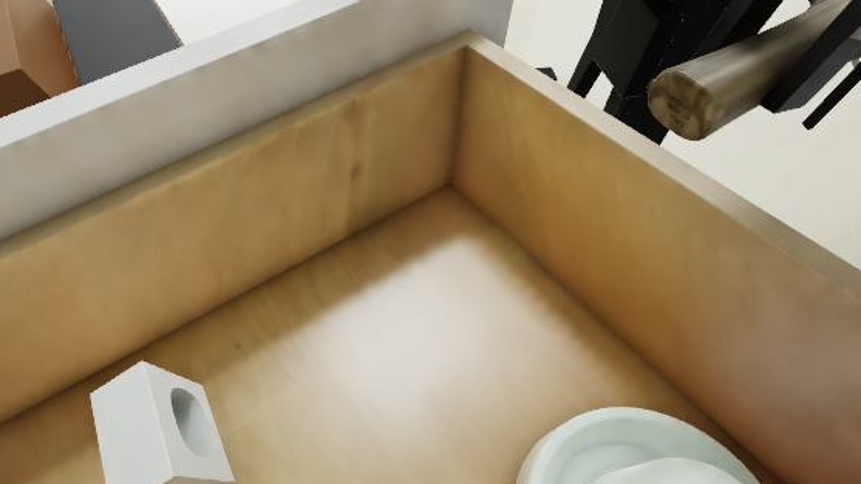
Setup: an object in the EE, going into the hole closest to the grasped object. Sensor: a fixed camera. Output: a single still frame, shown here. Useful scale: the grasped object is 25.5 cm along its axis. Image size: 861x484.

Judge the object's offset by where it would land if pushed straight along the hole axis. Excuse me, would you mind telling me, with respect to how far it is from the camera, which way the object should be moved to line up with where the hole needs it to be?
Nearer the camera
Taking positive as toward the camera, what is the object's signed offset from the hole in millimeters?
-2.4 mm
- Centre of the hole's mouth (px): (193, 421)
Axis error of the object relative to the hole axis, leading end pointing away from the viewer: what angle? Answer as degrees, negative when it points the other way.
-3.0
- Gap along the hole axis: 234.1 mm
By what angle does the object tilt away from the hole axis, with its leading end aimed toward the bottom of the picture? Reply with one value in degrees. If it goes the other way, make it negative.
-7.1
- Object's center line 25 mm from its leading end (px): (732, 81)
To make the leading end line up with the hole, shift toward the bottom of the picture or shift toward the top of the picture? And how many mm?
1.9 mm down
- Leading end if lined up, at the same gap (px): (684, 108)
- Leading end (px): (677, 107)
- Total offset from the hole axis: 3.1 mm
